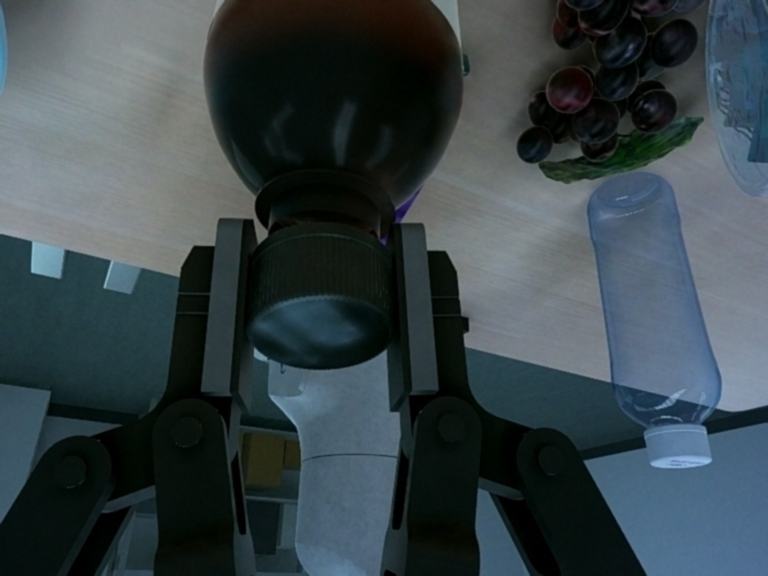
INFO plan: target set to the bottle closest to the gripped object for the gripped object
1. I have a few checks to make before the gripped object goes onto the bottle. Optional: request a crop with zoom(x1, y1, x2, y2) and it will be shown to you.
zoom(190, 120, 490, 420)
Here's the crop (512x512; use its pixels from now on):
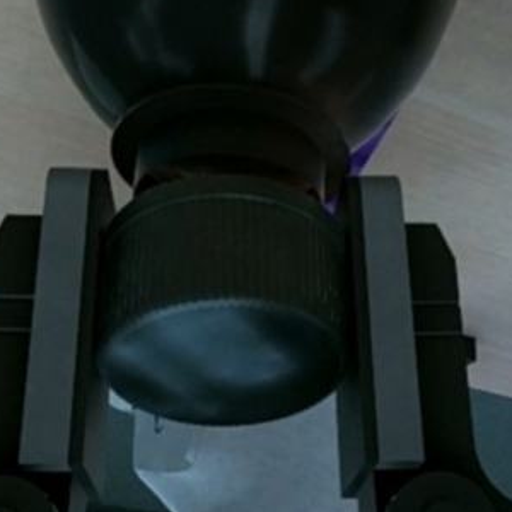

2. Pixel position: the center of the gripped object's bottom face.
[226, 253]

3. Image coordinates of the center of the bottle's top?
[232, 164]

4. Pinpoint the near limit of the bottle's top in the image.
[237, 89]

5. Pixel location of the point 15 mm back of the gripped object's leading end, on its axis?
[225, 354]

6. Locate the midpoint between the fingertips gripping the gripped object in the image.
[225, 246]

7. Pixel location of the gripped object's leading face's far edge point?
[222, 320]

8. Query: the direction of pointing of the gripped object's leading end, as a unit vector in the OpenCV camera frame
[-0.06, -0.82, 0.58]

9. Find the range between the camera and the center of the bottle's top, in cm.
13.7 cm

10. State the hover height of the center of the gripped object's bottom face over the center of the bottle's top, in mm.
13.5 mm

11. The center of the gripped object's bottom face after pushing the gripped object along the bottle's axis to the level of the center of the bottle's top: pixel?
[232, 165]

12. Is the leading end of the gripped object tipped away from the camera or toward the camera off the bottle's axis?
Away

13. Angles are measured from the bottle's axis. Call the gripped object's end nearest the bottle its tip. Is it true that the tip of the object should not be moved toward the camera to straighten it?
No

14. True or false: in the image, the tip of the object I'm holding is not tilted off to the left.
False

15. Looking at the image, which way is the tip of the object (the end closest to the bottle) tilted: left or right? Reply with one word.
left

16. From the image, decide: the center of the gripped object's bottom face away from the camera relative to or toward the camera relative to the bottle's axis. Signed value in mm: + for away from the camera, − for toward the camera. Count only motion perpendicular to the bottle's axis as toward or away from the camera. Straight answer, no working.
0.2
